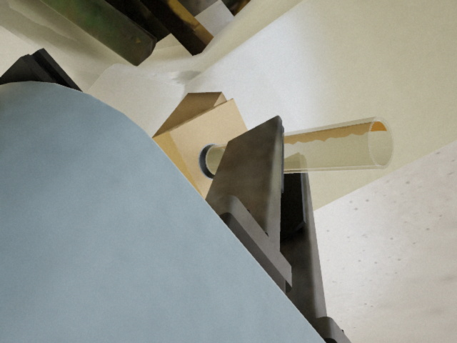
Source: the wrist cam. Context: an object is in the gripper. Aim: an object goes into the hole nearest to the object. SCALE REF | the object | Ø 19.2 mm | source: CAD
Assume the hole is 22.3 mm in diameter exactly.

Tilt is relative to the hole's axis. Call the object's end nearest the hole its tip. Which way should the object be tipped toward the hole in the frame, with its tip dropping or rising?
dropping
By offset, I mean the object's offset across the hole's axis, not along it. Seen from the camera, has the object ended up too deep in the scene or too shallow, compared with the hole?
Too shallow
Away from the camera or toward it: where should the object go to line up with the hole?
Away from it
